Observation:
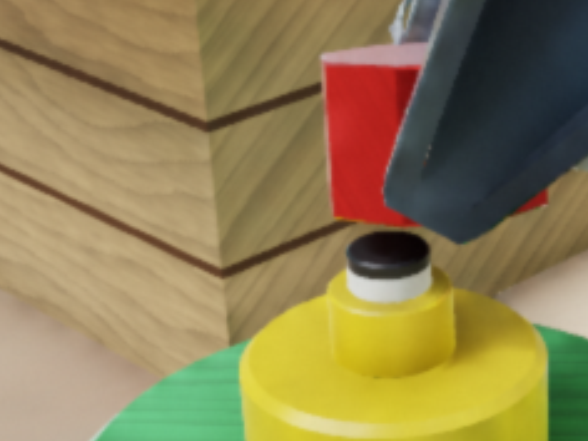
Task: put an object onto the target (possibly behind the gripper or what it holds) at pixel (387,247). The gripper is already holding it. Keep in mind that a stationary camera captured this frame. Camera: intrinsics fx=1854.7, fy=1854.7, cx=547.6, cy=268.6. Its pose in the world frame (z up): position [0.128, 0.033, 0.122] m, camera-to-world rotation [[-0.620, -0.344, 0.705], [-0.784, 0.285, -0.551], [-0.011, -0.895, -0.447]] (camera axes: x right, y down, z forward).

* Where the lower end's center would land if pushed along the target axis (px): (438, 237)
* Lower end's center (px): (436, 207)
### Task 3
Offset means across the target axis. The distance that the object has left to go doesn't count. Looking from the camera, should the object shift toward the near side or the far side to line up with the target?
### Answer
Near side
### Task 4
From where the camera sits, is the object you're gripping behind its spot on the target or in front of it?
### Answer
Behind
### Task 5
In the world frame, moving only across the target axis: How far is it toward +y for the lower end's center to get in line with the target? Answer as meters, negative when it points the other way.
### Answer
0.005
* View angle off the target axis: 64.3°
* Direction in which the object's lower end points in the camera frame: [0.03, 0.97, 0.22]
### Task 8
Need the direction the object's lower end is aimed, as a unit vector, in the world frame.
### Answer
[-0.20, 0.13, -0.97]
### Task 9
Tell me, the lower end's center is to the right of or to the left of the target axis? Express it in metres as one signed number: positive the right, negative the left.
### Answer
0.005
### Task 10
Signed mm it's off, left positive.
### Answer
-5 mm
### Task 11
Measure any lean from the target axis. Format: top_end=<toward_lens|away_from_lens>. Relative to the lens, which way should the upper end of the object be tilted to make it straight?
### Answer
top_end=toward_lens
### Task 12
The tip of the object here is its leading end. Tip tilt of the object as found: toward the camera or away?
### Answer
As found, the tip is tilted 13.8° toward the camera.
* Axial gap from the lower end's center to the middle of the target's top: 0.003 m
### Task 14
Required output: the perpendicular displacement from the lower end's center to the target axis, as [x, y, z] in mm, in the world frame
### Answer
[1.3, 4.9, 0.0]
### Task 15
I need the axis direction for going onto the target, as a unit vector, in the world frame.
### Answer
[0.00, 0.00, -1.00]
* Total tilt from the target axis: 13.8°
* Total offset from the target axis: 0.005 m
